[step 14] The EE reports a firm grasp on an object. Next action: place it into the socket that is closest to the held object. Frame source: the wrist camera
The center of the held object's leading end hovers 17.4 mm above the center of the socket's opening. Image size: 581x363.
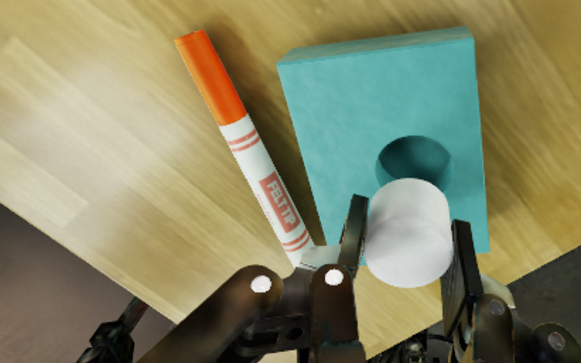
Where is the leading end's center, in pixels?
[409, 211]
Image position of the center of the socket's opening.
[414, 170]
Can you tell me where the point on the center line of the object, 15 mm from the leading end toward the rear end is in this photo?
[408, 236]
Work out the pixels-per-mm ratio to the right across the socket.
2.2
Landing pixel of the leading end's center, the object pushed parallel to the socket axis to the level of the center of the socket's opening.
[409, 188]
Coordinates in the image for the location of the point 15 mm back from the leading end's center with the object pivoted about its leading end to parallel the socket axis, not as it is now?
[408, 236]
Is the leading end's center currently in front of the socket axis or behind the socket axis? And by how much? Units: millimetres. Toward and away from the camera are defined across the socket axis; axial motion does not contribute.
9.9 mm behind
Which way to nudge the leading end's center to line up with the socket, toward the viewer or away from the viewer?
toward
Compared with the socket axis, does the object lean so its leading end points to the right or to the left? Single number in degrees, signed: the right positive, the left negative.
-1
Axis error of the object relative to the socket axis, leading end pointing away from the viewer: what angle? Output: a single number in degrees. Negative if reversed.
0
